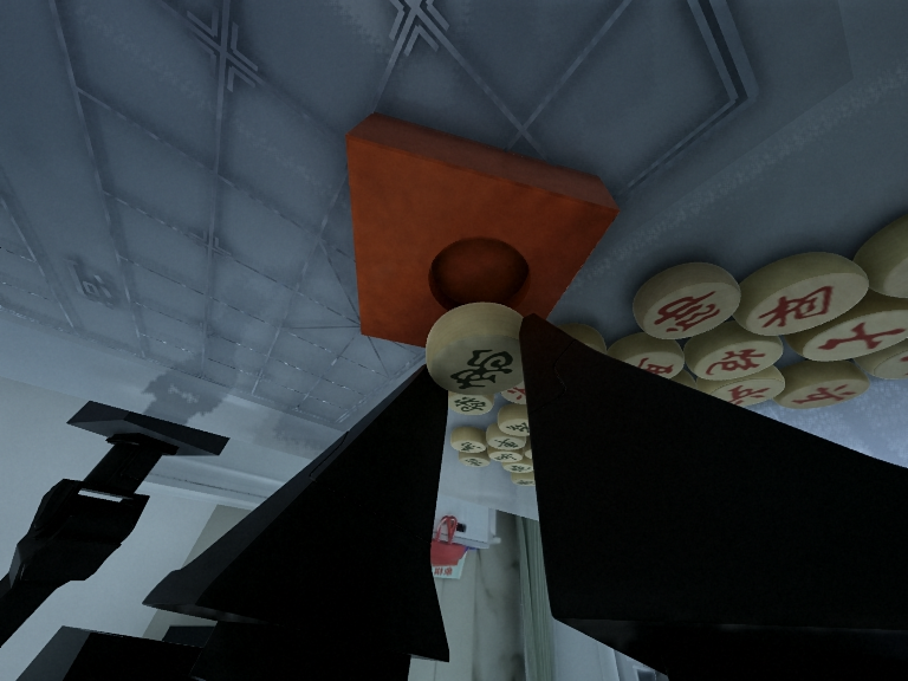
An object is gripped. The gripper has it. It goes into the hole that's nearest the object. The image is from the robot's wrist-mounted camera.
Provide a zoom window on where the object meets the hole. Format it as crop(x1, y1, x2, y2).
crop(370, 190, 600, 420)
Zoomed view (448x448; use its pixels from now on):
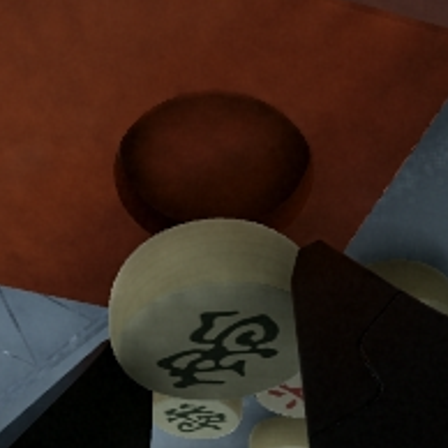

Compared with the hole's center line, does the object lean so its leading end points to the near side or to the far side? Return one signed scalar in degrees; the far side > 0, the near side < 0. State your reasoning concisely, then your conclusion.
Leading end at (211, 289)
10 mm back along its center line: (217, 333)
If it were straight, that would be at (209, 334)
The difference has a component of 0.4 px to the near side
At about 3.51 px/mm, that's 0.4 / 3.51 = 0.1 mm
Its rear end leans asin(0.1 / 10) = 1° that way, so its leading end points to the far side
Answer: 1

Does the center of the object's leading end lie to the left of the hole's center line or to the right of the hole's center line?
right

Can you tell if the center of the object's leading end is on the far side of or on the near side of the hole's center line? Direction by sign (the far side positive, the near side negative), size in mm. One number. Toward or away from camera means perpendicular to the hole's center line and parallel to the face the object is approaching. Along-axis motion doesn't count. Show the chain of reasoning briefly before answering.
Leading end at (211, 289), hole at (211, 183)
Gap along the axis ≈ 18.3 mm
Pushed straight in, it lands at (215, 220)
Its miss has a component of 37.6 px to the far side
Scale that way ≈ 3.98 px/mm
Offset = 37.6 / 3.98 = 9.4 mm
Answer: 9.4

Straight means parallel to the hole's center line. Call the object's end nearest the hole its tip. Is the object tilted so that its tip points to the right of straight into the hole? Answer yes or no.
no
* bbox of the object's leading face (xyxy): [114, 214, 310, 346]
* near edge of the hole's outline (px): (216, 90)
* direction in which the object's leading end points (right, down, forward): [-0.03, -0.75, 0.66]
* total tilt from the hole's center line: 7°
